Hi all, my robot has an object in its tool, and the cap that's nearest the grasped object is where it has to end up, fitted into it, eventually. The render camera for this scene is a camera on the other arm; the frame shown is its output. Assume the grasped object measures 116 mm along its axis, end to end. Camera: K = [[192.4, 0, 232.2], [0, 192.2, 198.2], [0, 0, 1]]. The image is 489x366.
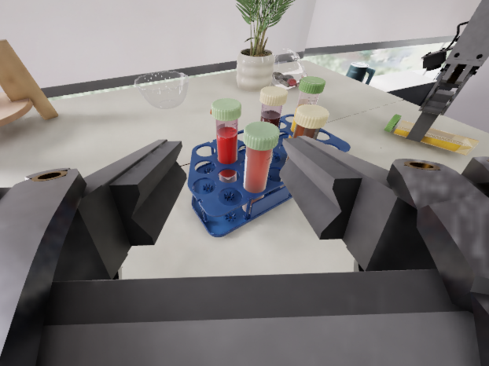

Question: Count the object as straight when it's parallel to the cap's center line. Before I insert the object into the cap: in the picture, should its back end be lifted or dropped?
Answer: Dropped
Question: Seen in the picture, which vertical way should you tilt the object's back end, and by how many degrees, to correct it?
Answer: Down, 4°
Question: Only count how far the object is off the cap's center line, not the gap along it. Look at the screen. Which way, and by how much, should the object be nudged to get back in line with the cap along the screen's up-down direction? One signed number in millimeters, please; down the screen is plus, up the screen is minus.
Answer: -2.6 mm
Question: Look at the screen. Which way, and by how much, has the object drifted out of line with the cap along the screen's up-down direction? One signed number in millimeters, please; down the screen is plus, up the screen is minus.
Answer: +2.6 mm
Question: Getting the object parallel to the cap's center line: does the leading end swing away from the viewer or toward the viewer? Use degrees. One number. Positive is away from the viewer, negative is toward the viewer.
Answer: -1
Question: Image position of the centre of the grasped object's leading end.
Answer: [397, 126]
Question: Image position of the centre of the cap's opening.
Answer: [395, 124]
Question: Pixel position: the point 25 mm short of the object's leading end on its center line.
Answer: [412, 130]
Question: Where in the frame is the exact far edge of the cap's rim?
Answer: [396, 124]
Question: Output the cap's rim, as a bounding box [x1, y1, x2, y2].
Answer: [390, 117, 400, 131]
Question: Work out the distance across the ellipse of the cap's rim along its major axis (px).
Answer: 17
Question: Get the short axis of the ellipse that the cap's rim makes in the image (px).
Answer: 1
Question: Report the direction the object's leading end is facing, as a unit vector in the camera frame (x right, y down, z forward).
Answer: [-0.70, -0.51, 0.50]
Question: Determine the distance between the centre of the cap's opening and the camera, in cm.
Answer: 53.9 cm
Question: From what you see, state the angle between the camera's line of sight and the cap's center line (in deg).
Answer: 86
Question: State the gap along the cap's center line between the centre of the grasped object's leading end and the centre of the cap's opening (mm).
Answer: 5.9
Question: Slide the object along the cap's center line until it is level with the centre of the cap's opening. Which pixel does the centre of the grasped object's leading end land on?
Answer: [394, 125]
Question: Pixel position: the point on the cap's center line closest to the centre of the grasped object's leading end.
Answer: [398, 125]
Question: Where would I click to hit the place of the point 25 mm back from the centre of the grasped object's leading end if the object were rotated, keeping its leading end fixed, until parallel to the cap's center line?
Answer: [411, 131]
